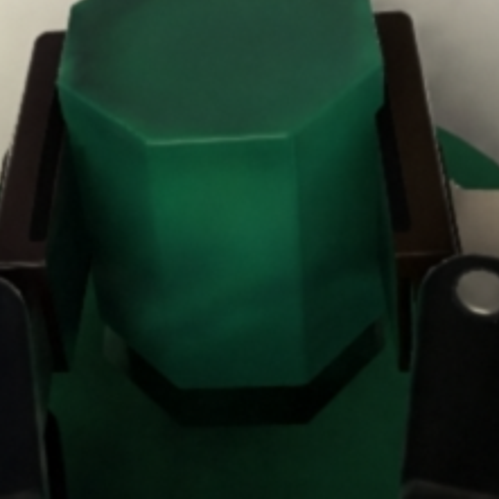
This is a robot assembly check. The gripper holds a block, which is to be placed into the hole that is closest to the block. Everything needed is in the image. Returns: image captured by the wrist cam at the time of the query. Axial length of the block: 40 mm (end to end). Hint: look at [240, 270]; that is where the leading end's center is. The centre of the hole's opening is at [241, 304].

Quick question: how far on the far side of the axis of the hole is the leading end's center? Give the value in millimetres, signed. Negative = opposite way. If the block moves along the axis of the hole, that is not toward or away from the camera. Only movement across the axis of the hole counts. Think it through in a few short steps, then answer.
Leading end at [240, 270], hole at [241, 304]
Gap along the axis ≈ 9.7 mm
Pushed straight in, it lands at [245, 320]
Its miss has a component of 17.2 px to the near side
Scale that way ≈ 5.84 px/mm
Offset = 17.2 / 5.84 = 2.9 mm
So: -2.9
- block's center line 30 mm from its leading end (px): [221, 92]
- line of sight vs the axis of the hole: 41 degrees
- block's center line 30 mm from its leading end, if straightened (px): [220, 94]
